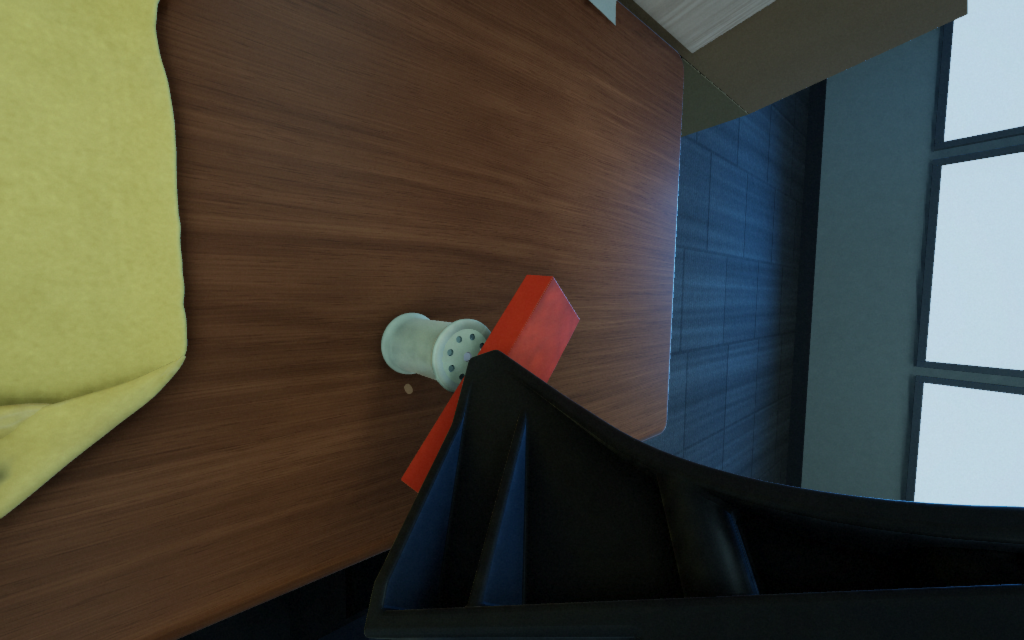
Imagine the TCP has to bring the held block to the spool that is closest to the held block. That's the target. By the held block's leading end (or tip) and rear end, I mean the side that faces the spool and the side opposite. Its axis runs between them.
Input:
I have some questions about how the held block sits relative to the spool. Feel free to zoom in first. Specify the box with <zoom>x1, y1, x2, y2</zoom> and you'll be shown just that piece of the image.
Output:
<zoom>280, 240, 620, 580</zoom>
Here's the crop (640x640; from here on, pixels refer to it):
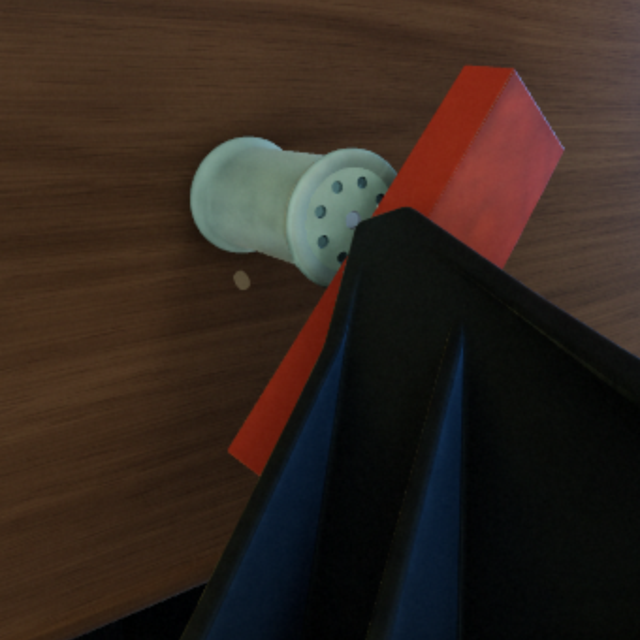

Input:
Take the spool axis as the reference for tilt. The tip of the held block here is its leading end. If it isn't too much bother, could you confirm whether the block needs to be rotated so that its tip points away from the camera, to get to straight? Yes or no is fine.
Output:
Yes

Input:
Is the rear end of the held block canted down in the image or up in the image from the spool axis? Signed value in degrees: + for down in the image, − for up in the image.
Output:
2

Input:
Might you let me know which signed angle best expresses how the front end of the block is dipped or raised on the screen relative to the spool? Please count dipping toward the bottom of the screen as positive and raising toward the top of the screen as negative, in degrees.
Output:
-2°

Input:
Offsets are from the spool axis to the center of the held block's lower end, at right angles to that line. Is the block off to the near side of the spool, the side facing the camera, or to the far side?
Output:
far

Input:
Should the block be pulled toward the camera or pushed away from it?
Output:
pulled
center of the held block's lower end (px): (396,270)
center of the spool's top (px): (353,219)
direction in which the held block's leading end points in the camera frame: [-0.74, -0.13, 0.67]
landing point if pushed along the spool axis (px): (376,264)
